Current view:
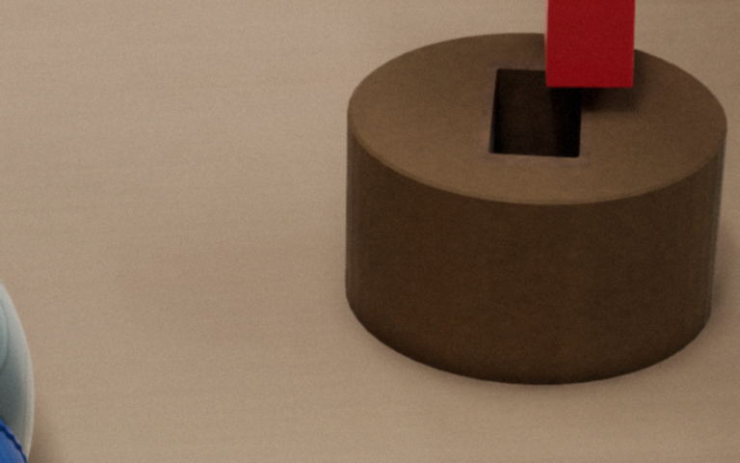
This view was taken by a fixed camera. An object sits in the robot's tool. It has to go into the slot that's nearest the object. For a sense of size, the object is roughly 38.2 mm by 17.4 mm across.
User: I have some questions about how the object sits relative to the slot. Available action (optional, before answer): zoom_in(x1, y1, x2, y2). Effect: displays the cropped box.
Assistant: zoom_in(450, 0, 740, 290)
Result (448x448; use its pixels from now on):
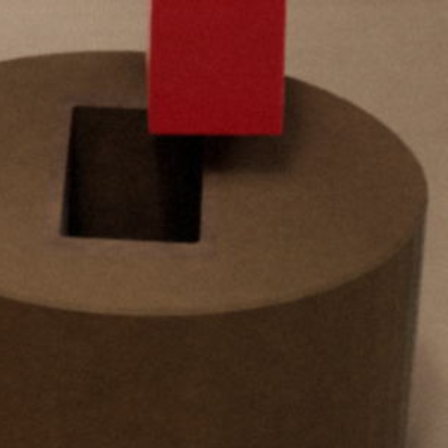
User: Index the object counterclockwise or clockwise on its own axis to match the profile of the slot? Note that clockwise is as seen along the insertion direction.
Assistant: Clockwise
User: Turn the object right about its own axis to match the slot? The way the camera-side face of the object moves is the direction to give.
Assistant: No
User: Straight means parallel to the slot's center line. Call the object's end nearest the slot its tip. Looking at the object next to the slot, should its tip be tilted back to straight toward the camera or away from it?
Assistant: Its tip should be tilted back away from the camera.
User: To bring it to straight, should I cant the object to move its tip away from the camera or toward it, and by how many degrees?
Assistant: Tip away from the camera, 8°
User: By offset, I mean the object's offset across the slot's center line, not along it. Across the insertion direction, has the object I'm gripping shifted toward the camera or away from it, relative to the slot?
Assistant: It has shifted away from the camera.
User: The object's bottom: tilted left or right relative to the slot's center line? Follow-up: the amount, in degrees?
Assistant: Right, 2°
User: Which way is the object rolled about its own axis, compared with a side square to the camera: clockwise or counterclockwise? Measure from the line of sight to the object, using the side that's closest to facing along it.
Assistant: Counterclockwise
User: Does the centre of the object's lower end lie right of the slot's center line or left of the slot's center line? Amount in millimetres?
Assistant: Right, 10 mm
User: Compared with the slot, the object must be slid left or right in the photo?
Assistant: Left
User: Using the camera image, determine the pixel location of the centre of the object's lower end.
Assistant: (211, 90)
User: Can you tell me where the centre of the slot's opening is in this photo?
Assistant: (134, 172)
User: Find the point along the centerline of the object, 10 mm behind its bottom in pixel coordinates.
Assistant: (213, 19)
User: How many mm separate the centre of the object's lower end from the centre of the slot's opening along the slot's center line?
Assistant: 4 mm
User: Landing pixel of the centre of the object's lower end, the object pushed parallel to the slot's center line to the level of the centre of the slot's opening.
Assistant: (210, 118)
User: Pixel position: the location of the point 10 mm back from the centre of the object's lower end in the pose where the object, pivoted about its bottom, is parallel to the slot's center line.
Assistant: (215, 23)
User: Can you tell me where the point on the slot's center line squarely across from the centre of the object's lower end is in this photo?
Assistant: (135, 144)
